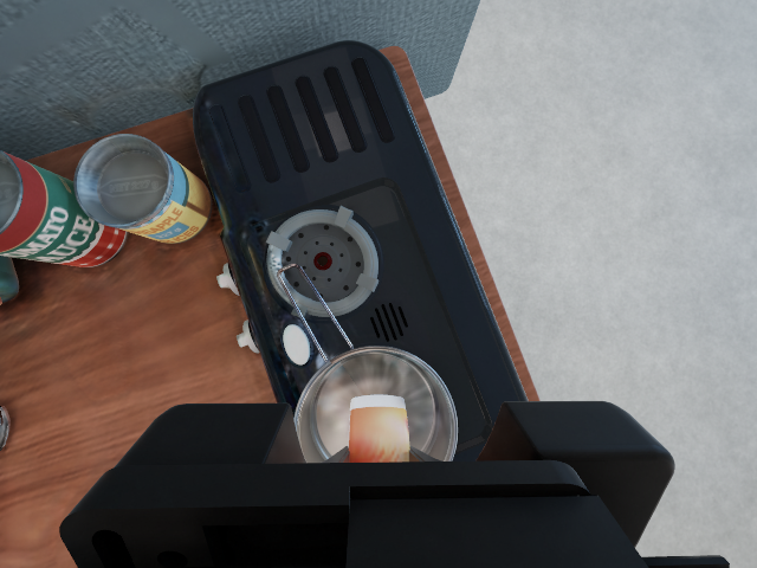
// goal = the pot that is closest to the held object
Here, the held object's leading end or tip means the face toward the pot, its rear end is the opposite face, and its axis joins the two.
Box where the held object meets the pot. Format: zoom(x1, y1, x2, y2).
zoom(240, 248, 560, 568)
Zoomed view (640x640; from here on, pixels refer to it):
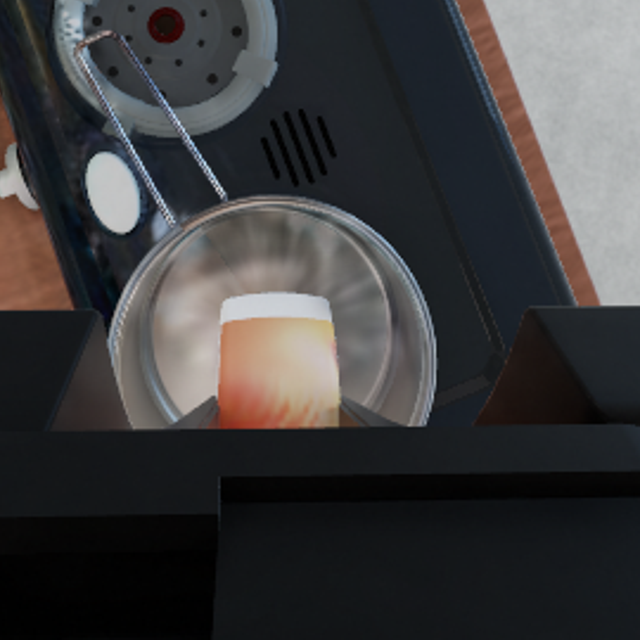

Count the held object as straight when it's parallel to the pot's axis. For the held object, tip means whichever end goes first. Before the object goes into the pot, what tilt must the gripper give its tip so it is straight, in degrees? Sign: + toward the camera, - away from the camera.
-3°

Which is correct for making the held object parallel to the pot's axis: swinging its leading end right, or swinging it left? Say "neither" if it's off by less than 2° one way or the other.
neither
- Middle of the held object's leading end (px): (275, 404)
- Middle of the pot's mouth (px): (273, 364)
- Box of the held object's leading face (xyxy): [221, 290, 328, 521]
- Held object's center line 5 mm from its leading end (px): (275, 415)
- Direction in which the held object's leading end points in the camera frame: [-0.03, 0.03, 1.00]
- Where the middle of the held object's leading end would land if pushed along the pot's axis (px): (273, 366)
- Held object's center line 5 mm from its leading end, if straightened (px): (275, 414)
